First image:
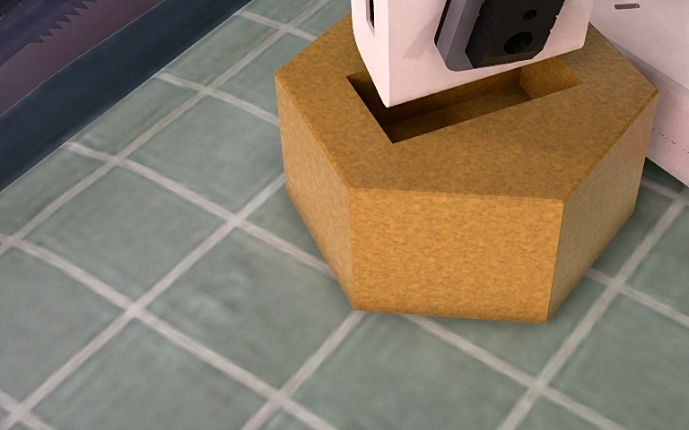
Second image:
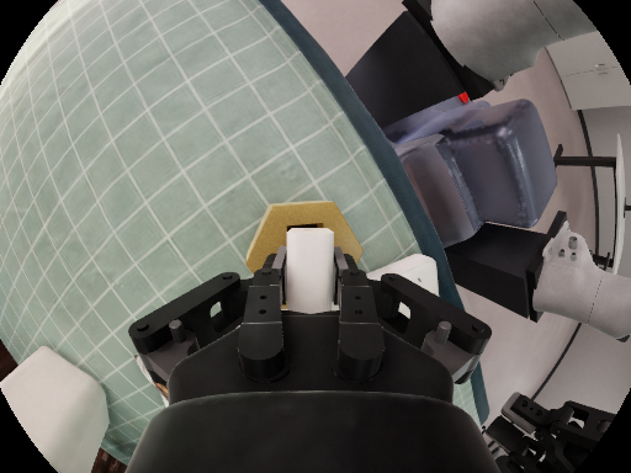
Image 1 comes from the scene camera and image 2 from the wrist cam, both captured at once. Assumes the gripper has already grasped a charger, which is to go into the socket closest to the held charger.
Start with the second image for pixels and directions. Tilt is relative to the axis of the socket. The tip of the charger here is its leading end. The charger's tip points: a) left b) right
b
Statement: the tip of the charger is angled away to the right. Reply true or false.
true
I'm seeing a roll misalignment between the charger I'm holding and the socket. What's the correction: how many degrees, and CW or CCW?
4° CCW
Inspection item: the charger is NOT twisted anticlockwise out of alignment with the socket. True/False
True
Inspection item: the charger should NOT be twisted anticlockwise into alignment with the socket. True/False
False
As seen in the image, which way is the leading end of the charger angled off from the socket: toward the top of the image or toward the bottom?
bottom
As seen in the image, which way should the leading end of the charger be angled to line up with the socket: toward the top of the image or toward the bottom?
top
